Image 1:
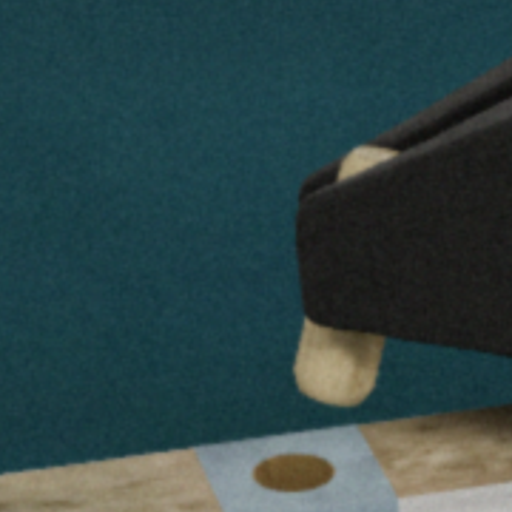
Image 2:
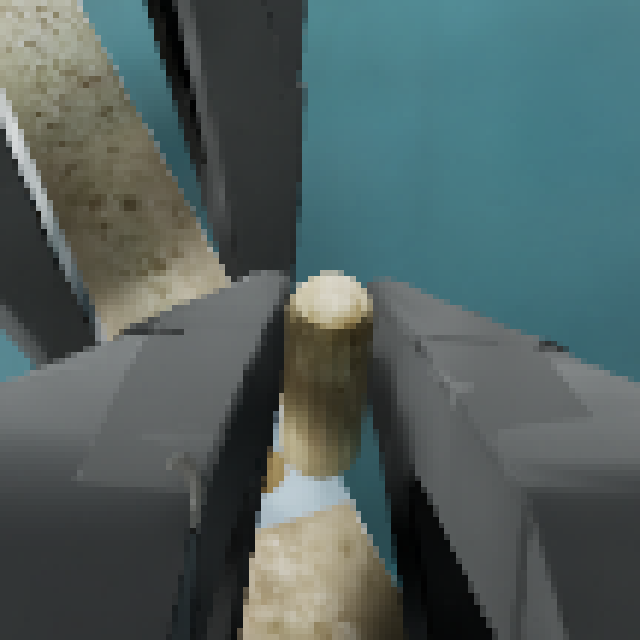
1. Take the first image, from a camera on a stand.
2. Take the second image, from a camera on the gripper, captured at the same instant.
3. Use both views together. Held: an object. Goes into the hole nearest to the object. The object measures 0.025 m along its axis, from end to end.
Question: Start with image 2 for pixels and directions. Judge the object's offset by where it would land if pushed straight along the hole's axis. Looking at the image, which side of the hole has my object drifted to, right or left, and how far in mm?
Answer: Right, 7.4 mm
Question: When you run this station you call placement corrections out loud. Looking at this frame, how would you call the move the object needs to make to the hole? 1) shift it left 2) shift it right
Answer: 1
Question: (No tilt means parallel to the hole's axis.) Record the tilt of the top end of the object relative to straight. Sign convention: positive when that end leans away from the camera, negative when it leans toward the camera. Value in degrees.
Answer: -15°
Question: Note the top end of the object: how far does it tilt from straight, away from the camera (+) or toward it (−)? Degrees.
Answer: -15°
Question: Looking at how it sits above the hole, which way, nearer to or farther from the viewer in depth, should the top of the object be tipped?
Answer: Away from the viewer
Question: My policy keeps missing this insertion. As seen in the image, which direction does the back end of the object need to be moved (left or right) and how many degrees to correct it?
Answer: Left, 7 degrees
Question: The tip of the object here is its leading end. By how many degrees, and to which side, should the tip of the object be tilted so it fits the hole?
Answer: 7° to the right
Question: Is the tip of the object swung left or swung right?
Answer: It's swung left.
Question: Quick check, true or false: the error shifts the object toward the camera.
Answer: True
